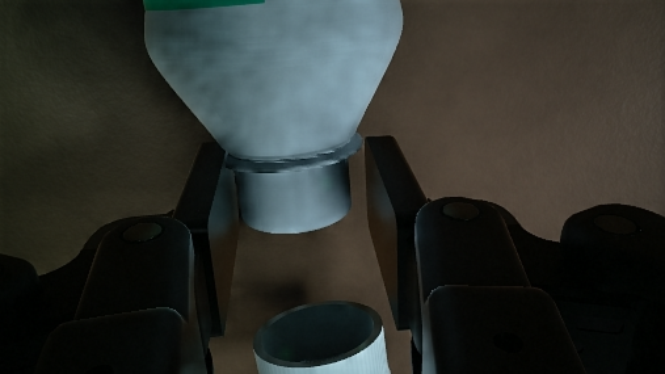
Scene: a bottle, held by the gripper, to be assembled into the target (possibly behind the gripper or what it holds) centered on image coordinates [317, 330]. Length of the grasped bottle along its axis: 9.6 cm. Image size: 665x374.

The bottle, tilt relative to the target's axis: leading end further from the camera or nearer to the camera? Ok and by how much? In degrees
Further, 8°

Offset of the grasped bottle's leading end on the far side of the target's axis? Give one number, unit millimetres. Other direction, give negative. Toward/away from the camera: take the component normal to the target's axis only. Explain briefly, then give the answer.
Leading end at [297, 210], target at [317, 330]
Gap along the axis ≈ 28.7 mm
Pushed straight in, it lands at [317, 330]
Its miss has a component of 0.3 px further from the camera
Scale that way ≈ 2.09 px/mm
Offset = 0.3 / 2.09 = 0.1 mm
Final answer: +0.1

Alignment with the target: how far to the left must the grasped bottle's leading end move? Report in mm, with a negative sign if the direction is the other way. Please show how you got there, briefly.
Leading end at [297, 210], target at [317, 330]
Gap along the axis ≈ 28.7 mm
Pushed straight in, it lands at [317, 330]
Its miss has a component of 0.4 px to the right
Scale that way ≈ 4.4 px/mm
Offset = 0.4 / 4.4 = 0.1 mm
Final answer: +0.1

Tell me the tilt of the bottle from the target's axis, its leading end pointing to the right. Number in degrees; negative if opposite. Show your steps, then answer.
Leading end at [297, 210]
30 mm back along its center line: [280, 71]
If it were straight, that would be at [272, 70]
The difference has a component of 7.6 px to the right
At about 5.0 px/mm, that's 7.6 / 5.0 = 1.5 mm
Its tail end leans asin(1.5 / 30) = 3° that way, so its leading end points to the left
Final answer: -3
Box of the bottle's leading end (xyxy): [242, 190, 351, 235]
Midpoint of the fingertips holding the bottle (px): [293, 180]
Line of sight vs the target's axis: 62°
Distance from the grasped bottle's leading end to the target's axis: 0.2 mm
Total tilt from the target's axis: 9°
